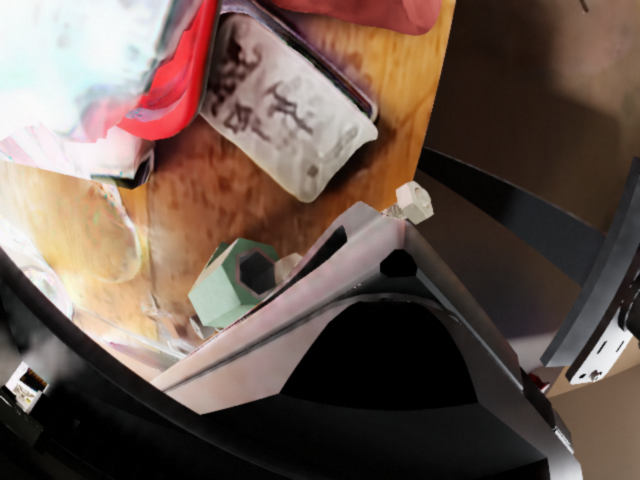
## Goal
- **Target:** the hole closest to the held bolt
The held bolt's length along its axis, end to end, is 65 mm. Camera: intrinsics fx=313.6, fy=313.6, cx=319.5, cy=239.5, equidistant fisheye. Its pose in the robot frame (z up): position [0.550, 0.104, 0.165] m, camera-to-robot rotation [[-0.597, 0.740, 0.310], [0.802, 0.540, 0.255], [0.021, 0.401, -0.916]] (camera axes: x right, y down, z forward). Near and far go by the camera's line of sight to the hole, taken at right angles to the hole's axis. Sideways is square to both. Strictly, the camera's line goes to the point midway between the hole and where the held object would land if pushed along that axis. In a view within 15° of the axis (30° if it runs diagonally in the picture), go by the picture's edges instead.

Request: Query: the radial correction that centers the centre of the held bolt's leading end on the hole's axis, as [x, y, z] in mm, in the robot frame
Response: [1.2, -12.1, 6.1]
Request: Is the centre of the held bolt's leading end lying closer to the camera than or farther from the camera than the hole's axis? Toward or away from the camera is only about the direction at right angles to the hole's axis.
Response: Farther
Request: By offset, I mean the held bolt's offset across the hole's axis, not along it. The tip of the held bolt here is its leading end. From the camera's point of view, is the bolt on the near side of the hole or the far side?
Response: The far side.
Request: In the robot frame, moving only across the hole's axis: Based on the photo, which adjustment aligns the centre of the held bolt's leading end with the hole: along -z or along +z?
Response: +z
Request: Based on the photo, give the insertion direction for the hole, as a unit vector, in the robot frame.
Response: [0.89, -0.13, -0.43]
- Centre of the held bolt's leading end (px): (289, 276)
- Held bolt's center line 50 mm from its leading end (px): (385, 220)
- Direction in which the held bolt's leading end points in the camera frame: [-0.64, 0.42, 0.64]
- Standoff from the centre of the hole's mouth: 2 mm
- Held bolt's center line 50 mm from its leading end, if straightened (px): (385, 219)
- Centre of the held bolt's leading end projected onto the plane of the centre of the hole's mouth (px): (286, 278)
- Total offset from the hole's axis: 14 mm
